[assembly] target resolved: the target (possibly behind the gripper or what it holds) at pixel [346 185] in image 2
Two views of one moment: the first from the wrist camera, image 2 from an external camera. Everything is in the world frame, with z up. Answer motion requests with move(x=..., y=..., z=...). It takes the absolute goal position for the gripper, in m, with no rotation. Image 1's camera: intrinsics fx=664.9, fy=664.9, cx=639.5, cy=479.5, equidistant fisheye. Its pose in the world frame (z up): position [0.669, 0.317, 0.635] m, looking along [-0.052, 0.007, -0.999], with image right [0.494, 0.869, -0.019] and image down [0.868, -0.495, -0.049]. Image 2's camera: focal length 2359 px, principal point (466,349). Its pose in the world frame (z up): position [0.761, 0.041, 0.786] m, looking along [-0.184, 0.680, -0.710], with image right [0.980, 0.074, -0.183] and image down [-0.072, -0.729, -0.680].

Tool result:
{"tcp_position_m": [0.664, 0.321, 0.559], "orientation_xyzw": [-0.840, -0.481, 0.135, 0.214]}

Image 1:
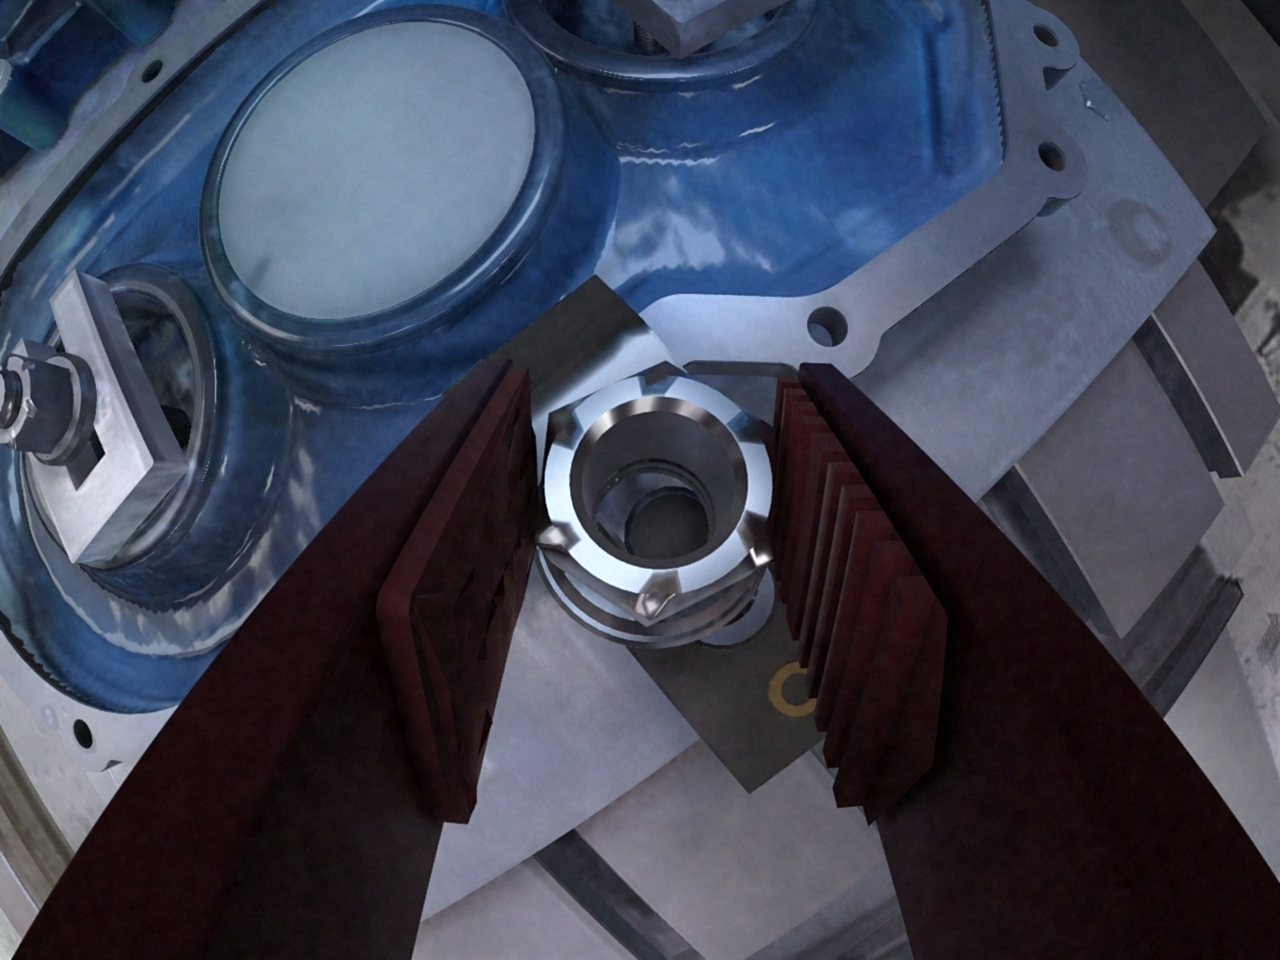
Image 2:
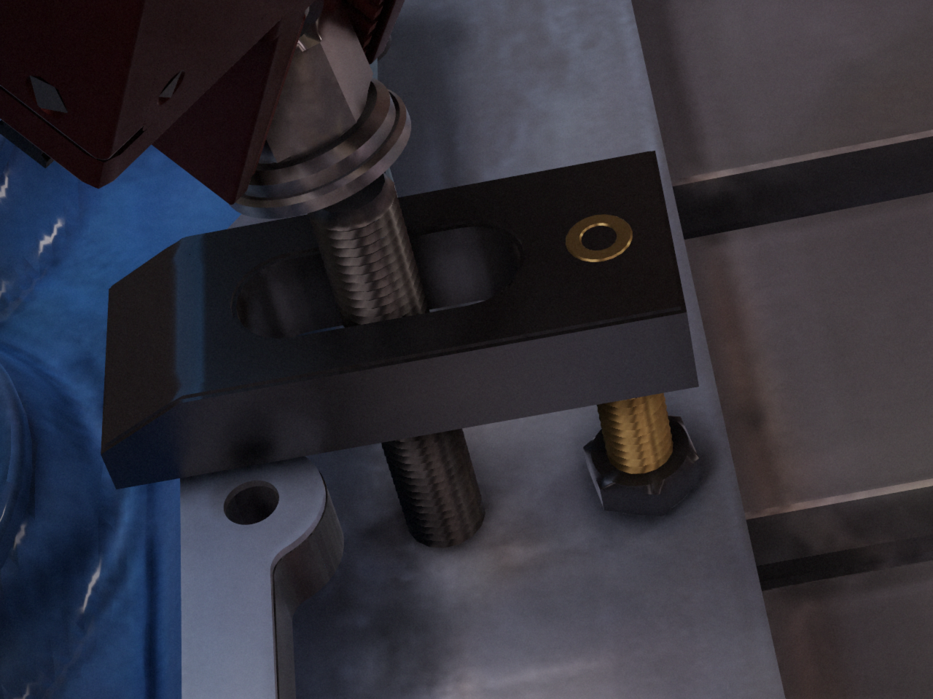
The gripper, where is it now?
[0.664, 0.321, 0.559]
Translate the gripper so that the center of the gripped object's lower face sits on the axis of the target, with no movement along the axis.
move(x=0.667, y=0.323, z=0.559)
